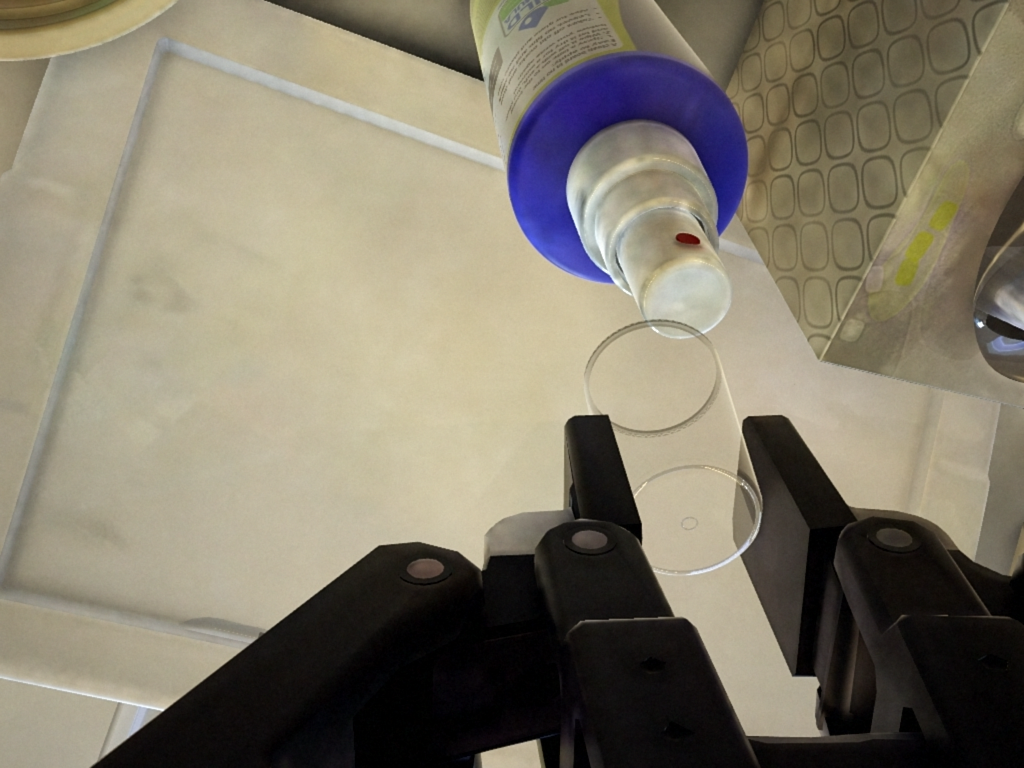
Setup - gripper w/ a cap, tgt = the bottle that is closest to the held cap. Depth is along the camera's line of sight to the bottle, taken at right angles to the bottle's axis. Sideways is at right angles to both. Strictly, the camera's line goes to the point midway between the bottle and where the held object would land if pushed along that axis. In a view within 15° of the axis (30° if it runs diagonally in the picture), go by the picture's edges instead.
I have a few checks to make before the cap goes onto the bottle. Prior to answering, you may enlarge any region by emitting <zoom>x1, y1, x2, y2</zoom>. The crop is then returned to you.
<zoom>420, 210, 810, 600</zoom>
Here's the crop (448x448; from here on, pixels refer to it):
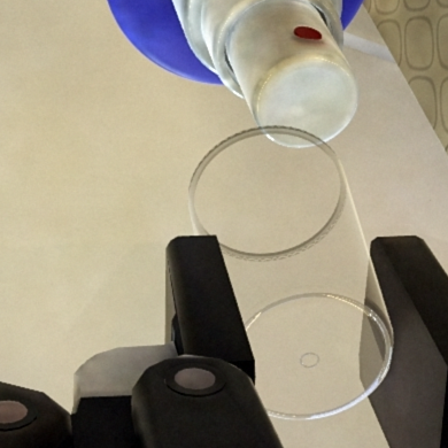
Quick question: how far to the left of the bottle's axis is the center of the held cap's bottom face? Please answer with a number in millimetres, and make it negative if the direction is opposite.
10.3
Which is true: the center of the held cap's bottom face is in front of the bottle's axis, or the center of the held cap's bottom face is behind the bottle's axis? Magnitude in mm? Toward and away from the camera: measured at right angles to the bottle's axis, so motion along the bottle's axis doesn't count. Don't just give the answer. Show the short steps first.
Leading end at [267, 194], bottle at [307, 103]
Gap along the axis ≈ 9.3 mm
Pushed straight on, it lands at [254, 160]
Its miss has a component of 33.0 px away from the viewer
Scale that way ≈ 5.63 px/mm
Offset = 33.0 / 5.63 = 5.9 mm
So: Behind, 5.9 mm
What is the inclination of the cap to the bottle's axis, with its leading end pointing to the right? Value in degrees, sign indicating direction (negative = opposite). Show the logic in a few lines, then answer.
Leading end at [267, 194]
30 mm back along its center line: [300, 324]
If it were straight, that would be at [313, 322]
The difference has a component of 13.0 px to the left
At about 7.99 px/mm, that's 13.0 / 7.99 = 1.6 mm
Its tail end leans asin(1.6 / 30) = 3° that way, so its leading end points to the right
So: 3
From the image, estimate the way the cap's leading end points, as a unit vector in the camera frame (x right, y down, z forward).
[-0.04, -0.55, 0.83]
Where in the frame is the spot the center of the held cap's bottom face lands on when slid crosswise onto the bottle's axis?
[321, 135]
